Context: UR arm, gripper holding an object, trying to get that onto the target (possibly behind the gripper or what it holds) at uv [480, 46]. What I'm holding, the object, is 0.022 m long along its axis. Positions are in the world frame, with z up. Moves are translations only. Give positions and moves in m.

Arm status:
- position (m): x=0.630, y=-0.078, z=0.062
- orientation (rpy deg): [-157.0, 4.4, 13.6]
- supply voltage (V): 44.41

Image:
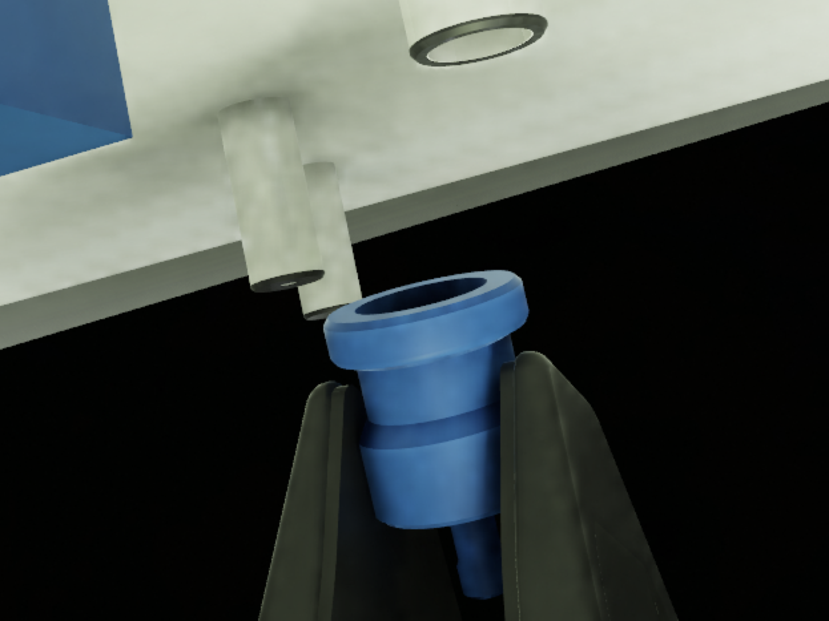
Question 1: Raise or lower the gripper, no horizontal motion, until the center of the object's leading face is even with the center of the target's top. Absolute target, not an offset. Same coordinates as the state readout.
x=0.630, y=-0.078, z=0.051
